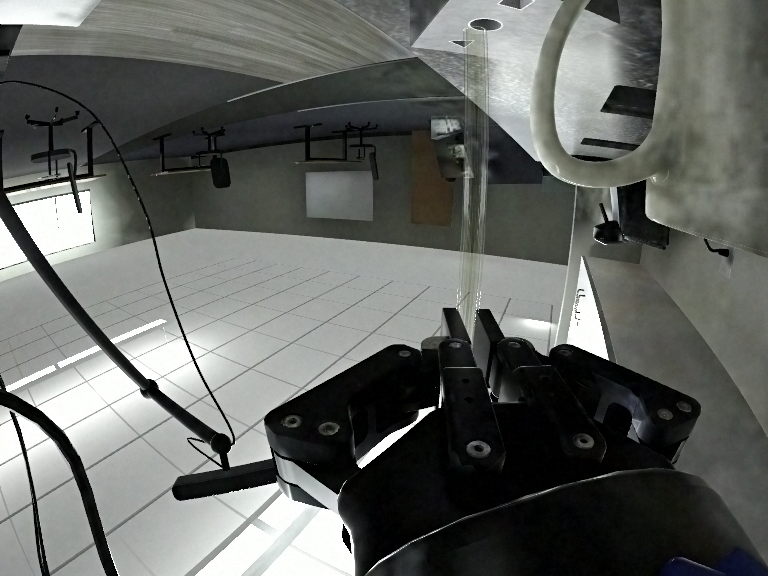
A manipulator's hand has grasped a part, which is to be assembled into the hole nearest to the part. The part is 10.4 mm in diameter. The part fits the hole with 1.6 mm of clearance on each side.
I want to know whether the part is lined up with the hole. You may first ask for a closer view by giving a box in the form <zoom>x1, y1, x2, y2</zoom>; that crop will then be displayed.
<zoom>420, 0, 530, 110</zoom>
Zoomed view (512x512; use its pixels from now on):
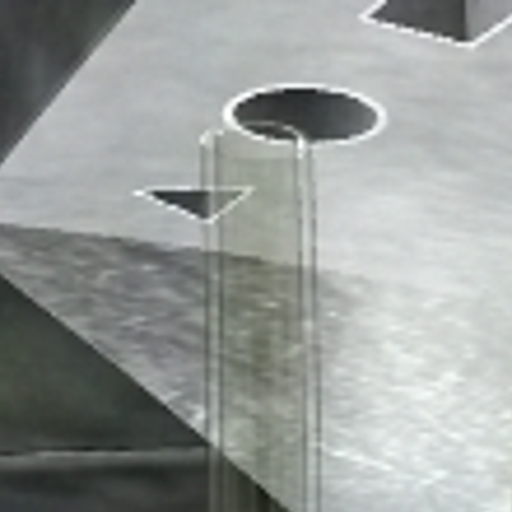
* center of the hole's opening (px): (305, 116)
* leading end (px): (256, 140)
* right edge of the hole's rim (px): (377, 119)
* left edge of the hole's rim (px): (232, 114)
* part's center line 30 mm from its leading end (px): (262, 431)
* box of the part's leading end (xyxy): [200, 119, 311, 161]
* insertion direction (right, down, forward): [0.00, -0.95, -0.31]
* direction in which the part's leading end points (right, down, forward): [0.01, -0.95, -0.30]
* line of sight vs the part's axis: 66 degrees
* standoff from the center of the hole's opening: 3 mm
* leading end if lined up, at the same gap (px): (306, 143)
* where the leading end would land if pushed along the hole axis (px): (254, 113)
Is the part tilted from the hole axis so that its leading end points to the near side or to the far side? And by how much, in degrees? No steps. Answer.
far side, 1 degree
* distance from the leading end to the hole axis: 5 mm
